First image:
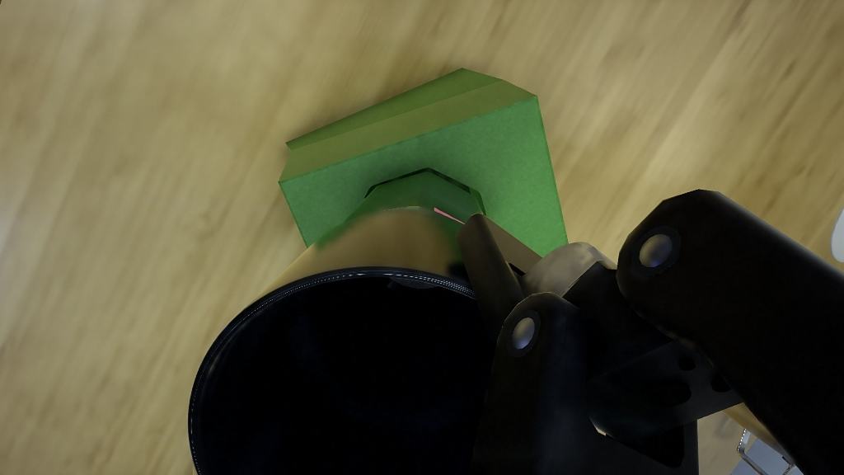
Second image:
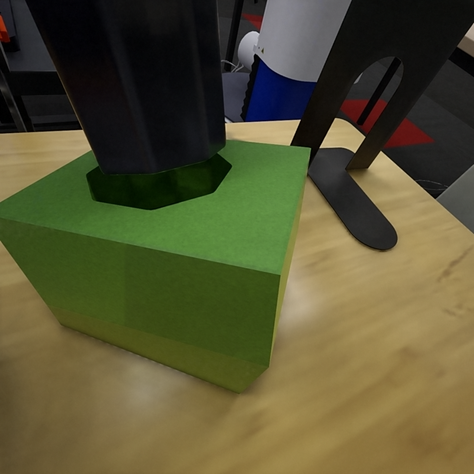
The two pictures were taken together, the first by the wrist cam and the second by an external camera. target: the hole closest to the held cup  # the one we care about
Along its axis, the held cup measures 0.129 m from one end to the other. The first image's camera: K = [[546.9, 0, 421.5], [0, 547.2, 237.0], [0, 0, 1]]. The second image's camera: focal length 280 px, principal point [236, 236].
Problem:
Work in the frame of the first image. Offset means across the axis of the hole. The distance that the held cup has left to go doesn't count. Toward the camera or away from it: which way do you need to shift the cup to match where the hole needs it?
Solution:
Away
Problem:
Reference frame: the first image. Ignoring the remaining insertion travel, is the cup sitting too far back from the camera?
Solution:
No.
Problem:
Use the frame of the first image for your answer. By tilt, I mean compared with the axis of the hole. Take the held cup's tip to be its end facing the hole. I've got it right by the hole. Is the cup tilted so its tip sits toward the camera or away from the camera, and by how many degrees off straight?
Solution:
Tip away from the camera, 6°
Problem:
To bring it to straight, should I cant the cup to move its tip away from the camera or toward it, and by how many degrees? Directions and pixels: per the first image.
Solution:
Tip toward the camera, 6°
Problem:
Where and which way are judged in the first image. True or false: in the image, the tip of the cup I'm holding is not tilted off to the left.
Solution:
True
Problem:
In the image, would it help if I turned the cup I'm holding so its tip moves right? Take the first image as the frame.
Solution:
No
